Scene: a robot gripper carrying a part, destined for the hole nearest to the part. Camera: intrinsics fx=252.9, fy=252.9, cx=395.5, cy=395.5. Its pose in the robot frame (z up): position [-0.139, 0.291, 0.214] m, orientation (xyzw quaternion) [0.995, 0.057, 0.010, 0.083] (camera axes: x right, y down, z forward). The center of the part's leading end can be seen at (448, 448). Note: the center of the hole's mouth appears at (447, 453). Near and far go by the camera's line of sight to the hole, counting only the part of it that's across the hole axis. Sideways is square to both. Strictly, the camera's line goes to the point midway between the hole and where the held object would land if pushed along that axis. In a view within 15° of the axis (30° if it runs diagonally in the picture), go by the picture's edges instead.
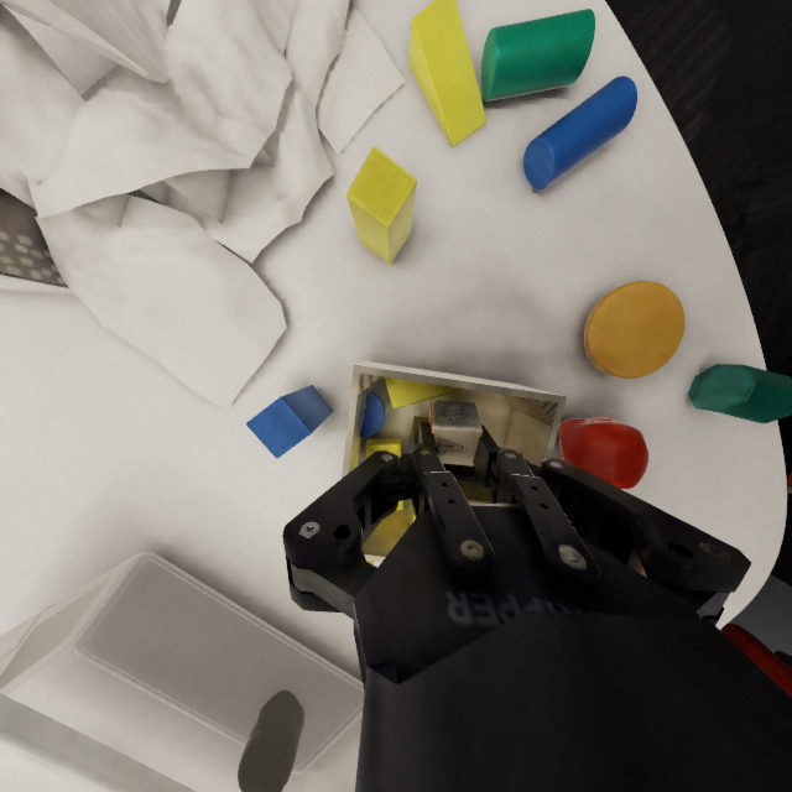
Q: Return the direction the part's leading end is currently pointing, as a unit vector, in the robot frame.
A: [0.09, -0.91, -0.39]

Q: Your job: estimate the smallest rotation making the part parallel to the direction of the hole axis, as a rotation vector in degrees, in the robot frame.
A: [10, 3, -4]

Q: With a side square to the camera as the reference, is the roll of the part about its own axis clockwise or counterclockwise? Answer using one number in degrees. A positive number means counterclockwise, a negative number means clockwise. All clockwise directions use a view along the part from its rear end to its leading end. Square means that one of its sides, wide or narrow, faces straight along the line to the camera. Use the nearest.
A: 11

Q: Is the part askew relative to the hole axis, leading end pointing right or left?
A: Right

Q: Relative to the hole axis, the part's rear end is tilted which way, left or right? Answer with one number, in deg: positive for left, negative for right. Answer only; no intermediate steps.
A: 9

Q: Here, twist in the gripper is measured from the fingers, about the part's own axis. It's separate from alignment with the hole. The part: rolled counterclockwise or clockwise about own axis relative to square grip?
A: Clockwise

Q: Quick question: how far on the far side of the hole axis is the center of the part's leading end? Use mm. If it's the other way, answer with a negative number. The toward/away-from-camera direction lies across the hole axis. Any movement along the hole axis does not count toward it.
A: 0

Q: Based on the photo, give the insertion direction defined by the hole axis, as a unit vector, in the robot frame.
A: [0.00, -0.84, -0.55]
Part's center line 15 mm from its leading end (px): (451, 431)
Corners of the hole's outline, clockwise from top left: (424, 432), (466, 436), (474, 477), (424, 471)
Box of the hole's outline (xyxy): [424, 432, 474, 477]
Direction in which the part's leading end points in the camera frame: [-0.02, 0.84, 0.54]
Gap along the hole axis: 5 mm
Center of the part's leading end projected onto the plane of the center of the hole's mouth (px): (447, 452)
